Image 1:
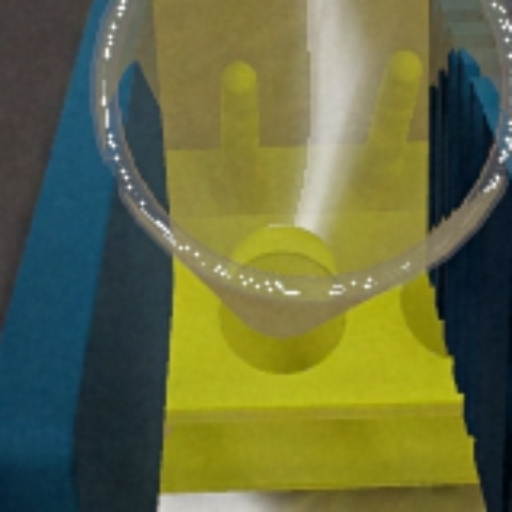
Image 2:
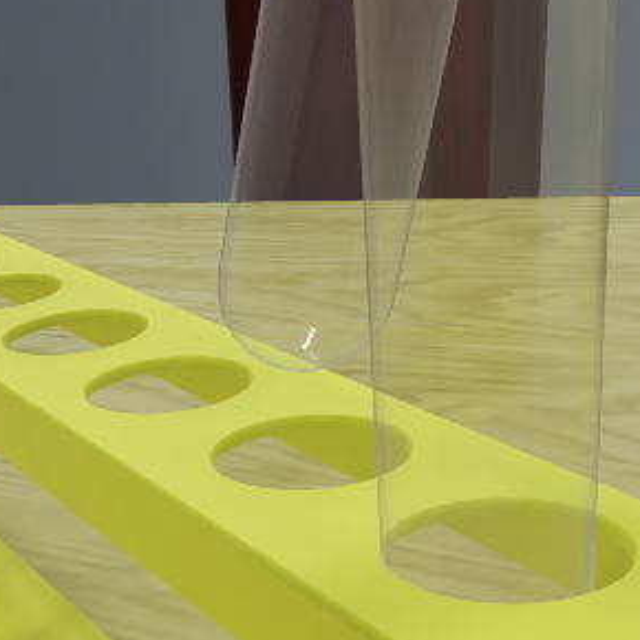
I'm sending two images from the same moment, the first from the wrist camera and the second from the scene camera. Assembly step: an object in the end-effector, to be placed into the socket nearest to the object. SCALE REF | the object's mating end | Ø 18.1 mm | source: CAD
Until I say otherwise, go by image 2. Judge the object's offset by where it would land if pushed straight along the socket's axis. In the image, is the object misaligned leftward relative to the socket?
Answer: Yes
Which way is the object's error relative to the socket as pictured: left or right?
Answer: Left
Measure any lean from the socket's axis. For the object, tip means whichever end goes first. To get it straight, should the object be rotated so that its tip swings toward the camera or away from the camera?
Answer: Away from the camera
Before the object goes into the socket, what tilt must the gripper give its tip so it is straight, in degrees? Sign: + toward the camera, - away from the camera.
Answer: -6°
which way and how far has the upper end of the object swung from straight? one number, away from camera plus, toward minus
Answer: +6°
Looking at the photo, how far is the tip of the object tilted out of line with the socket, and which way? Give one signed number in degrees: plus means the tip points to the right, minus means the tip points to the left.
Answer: -12°
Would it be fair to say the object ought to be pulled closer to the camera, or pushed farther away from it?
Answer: pushed
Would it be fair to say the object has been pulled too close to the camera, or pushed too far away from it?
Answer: pulled
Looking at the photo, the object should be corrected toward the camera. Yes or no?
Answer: No
